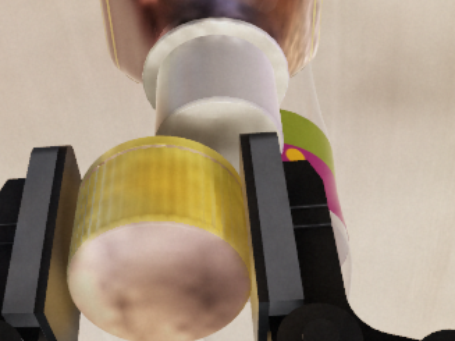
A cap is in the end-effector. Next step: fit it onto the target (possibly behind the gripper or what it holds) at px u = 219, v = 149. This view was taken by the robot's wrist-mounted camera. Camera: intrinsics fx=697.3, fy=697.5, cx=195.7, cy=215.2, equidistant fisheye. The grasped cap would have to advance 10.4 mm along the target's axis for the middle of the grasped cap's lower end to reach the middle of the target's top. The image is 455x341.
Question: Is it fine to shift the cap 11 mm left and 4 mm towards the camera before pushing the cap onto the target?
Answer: No. That move goes the wrong way. Swing the cap's back end 9 degrees away from the camera, pivoting on its leading end. Shift the cap 11 mm right and 4 mm towards the camera. Then push it straight on.
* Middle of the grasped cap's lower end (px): (162, 204)
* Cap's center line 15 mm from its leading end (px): (160, 259)
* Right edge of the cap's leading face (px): (246, 203)
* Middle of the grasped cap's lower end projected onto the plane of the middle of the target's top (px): (163, 165)
